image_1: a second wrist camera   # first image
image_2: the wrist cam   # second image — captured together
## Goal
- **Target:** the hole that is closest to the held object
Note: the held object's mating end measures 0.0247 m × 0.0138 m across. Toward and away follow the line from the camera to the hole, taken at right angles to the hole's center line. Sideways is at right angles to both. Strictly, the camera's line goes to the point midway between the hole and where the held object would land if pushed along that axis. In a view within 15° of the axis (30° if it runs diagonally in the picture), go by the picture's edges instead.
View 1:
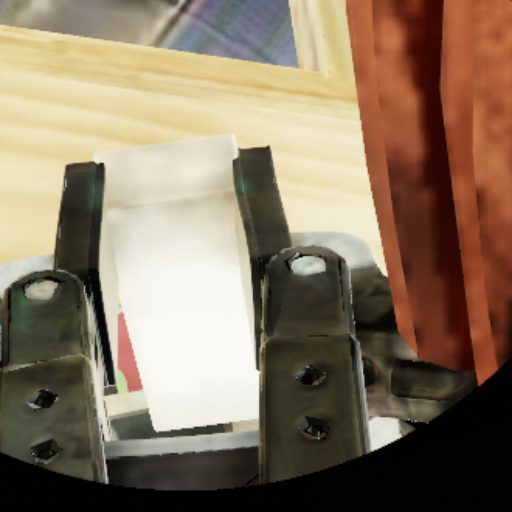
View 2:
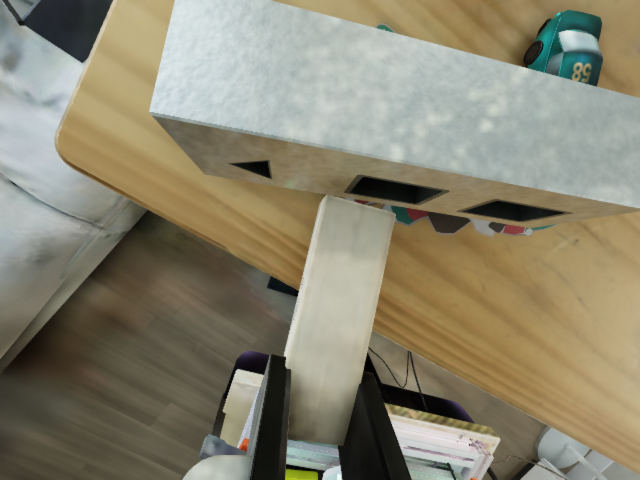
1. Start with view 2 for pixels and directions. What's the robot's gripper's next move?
Swing the held object's back end 7 degrees to the right, pivoting on its leading end. Move the held object 12.0 mm to the right and 0.9 mm toward the viewer. Then slide it straight in.
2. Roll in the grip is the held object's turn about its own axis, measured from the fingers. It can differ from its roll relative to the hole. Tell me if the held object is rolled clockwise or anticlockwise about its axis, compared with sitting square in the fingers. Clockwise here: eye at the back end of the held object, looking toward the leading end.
anticlockwise
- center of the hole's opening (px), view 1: (167, 439)
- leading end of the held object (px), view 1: (206, 399)
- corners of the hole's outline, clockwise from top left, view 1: (108, 420), (219, 398), (228, 459), (113, 482)
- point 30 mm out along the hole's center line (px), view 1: (136, 378)
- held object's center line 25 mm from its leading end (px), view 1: (195, 337)
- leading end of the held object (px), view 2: (356, 207)
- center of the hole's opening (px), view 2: (392, 191)
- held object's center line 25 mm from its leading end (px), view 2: (340, 276)
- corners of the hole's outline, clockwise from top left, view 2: (362, 176), (443, 190), (416, 204), (349, 192)
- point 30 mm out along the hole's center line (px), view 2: (385, 279)
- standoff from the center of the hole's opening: 6.0 mm
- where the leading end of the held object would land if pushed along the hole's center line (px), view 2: (357, 191)
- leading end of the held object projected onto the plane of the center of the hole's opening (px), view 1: (211, 411)
